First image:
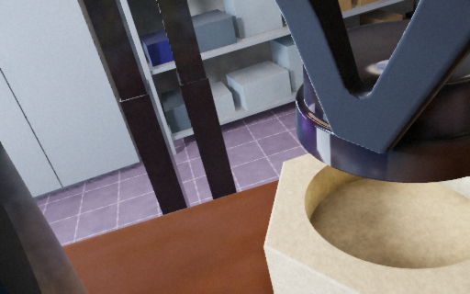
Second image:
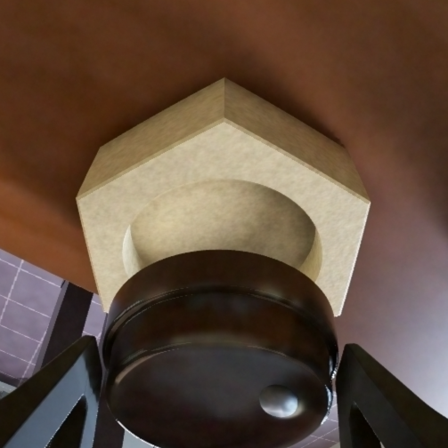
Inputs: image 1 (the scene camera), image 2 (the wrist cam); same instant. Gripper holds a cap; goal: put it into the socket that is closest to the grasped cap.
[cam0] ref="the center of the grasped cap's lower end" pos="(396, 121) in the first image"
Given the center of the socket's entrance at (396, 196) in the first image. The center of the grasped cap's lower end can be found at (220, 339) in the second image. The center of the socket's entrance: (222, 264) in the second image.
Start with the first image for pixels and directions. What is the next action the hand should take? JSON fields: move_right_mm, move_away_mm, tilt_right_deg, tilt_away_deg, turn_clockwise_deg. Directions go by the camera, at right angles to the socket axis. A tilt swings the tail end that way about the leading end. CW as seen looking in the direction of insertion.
{"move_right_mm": 0.2, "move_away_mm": -0.1, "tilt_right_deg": -3, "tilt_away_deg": 1, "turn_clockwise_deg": 0}
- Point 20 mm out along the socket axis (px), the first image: (397, 148)
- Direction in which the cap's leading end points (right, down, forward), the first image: [0.16, 0.84, 0.52]
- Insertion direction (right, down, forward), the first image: [0.20, 0.85, 0.49]
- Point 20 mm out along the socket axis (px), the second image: (221, 311)
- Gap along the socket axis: 29.9 mm
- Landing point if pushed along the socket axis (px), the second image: (222, 264)
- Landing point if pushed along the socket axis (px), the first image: (395, 196)
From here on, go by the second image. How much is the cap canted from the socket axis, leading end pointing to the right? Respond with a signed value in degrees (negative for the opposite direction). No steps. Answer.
1
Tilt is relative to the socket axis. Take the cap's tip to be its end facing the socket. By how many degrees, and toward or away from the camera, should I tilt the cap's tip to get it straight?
3 degrees, toward the camera.
